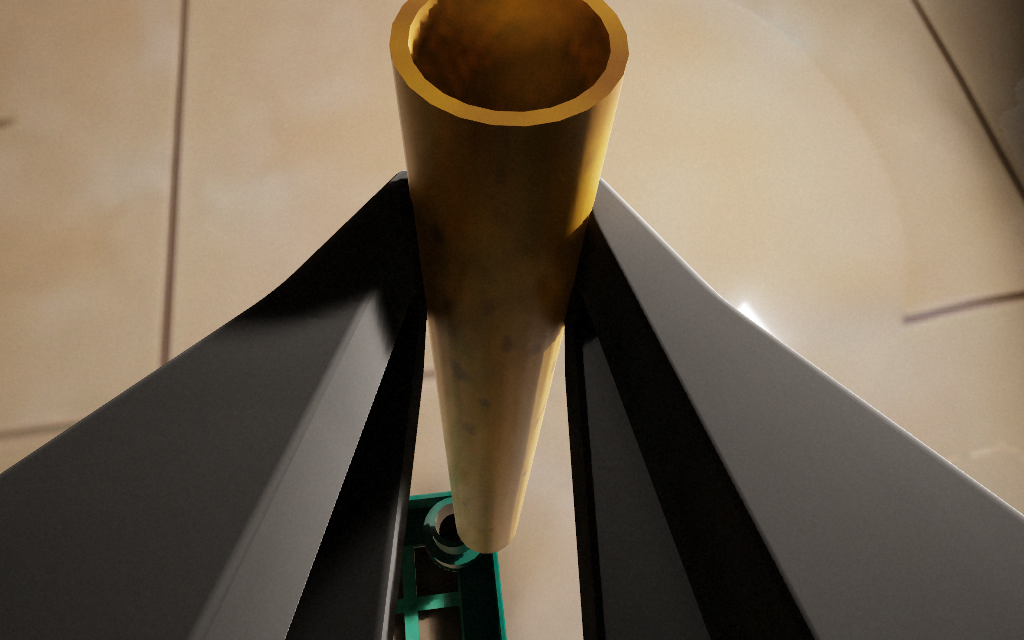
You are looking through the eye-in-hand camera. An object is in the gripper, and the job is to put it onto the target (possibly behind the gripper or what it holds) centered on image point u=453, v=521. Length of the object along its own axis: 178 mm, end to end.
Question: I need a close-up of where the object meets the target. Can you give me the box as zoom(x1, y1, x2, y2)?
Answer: zoom(380, 420, 560, 600)
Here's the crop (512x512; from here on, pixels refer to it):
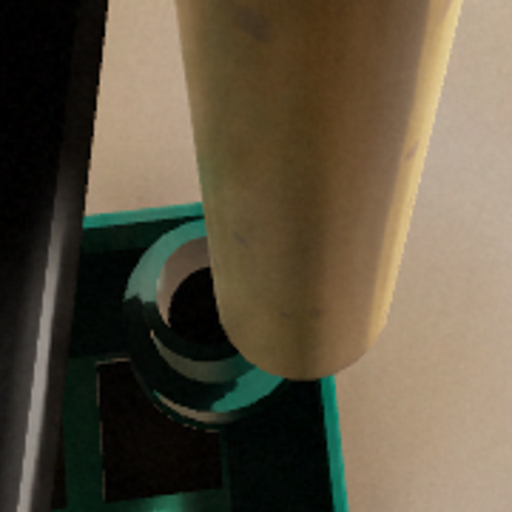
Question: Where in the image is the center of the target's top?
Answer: (209, 290)
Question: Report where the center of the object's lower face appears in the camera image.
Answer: (303, 288)
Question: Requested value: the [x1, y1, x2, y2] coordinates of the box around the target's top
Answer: [140, 219, 277, 361]
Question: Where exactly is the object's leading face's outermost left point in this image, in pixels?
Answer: (215, 288)
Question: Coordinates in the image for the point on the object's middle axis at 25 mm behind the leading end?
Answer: (306, 232)
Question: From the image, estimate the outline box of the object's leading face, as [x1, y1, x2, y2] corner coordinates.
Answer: [215, 201, 390, 379]
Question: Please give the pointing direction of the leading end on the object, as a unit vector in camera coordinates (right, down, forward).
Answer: [-0.04, 0.49, 0.87]
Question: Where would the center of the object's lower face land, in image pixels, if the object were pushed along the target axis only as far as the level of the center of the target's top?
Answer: (303, 293)
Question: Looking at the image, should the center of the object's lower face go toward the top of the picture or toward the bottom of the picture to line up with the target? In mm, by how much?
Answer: 0.4 mm up
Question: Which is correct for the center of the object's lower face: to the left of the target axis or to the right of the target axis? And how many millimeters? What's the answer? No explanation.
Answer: 10.7 mm right
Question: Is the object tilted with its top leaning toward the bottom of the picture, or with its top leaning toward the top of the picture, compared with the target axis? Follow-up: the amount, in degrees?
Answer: 5 degrees up
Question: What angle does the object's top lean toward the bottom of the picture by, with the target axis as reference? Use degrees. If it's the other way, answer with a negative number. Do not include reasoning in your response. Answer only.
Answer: -5
